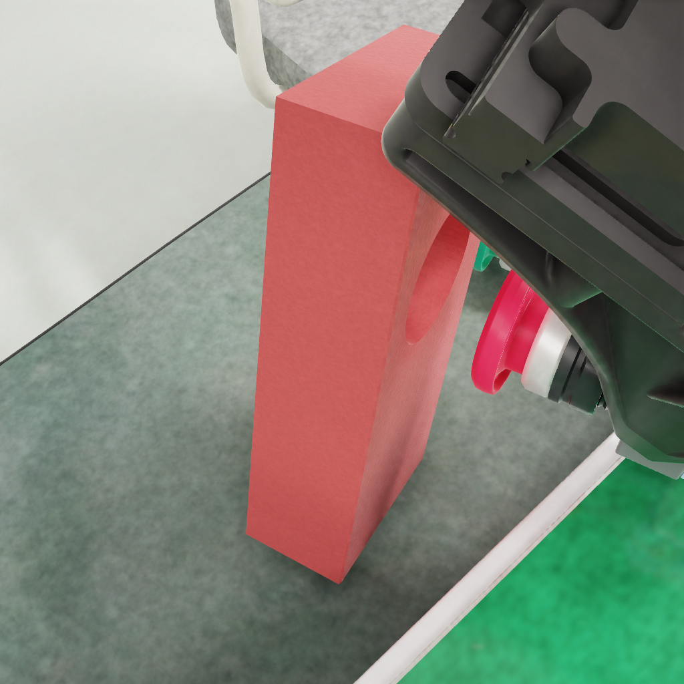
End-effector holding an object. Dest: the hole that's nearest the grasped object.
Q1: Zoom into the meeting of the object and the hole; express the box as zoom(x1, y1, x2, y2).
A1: zoom(350, 170, 630, 450)
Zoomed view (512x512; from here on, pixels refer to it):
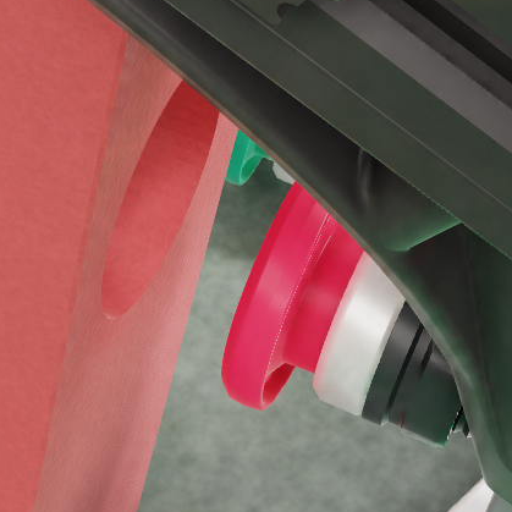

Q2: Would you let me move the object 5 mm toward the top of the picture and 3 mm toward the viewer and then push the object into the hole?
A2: Yes. It's already straight, so go ahead.

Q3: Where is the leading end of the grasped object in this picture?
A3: [264, 264]

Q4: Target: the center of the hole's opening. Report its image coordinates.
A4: [164, 189]

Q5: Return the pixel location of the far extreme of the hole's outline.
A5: [191, 201]

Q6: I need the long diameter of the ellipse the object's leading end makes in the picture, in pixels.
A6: 250 px

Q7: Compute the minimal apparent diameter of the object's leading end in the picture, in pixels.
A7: 40 px

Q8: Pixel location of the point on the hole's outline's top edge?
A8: [218, 56]

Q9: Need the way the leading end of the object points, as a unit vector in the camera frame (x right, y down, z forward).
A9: [-0.87, -0.39, 0.31]

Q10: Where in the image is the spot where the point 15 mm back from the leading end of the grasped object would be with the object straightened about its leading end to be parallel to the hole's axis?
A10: [365, 304]

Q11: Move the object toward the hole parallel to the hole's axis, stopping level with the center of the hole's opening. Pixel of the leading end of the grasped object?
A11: [157, 221]
